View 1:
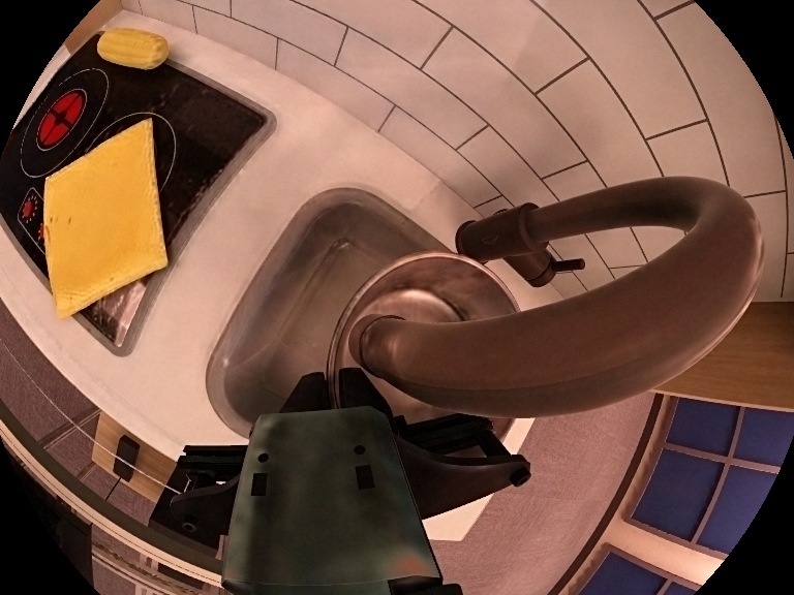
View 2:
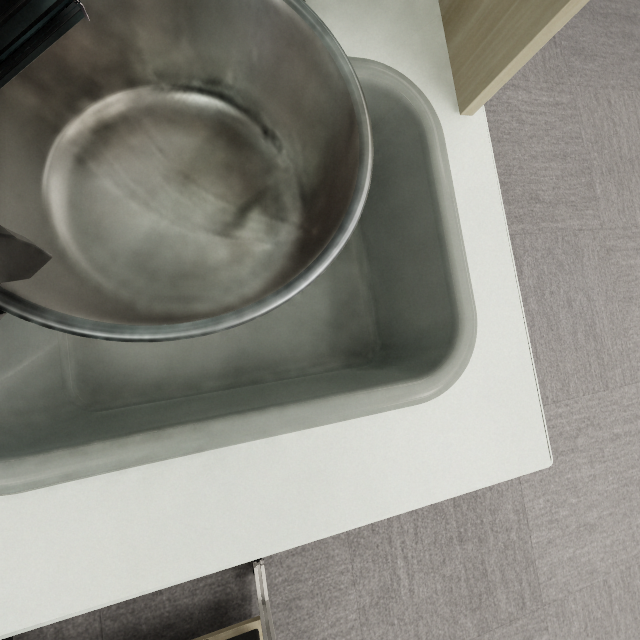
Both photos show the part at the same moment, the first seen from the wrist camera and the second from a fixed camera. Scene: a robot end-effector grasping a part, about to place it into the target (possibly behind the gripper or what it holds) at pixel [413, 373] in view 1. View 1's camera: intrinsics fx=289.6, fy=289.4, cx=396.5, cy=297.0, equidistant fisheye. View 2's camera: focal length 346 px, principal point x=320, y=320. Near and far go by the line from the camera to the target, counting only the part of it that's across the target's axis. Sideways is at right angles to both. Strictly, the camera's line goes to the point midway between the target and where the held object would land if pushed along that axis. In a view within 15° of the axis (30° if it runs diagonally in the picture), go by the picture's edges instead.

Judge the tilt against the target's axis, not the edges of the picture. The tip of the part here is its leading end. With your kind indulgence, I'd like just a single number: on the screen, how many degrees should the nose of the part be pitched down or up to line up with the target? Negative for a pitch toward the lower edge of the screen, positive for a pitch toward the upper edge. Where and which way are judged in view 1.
+3.5°
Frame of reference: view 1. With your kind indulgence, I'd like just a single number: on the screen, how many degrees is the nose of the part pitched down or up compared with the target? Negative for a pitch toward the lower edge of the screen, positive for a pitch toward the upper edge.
-3.5°
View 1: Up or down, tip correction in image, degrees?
Up 3.5°
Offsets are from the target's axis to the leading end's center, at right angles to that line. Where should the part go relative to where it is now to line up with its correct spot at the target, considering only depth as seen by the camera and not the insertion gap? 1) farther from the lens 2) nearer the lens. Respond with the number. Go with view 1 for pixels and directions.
1
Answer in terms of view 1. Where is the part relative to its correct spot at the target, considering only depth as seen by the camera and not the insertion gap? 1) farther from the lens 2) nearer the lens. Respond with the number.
2
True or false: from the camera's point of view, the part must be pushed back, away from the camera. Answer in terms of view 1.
True
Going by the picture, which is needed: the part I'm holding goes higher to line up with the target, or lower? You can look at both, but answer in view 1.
lower
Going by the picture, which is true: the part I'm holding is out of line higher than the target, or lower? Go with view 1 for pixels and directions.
higher
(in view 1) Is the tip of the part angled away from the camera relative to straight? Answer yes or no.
yes
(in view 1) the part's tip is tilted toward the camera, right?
no
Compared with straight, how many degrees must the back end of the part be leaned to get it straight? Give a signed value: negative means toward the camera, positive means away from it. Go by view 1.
+2.0°
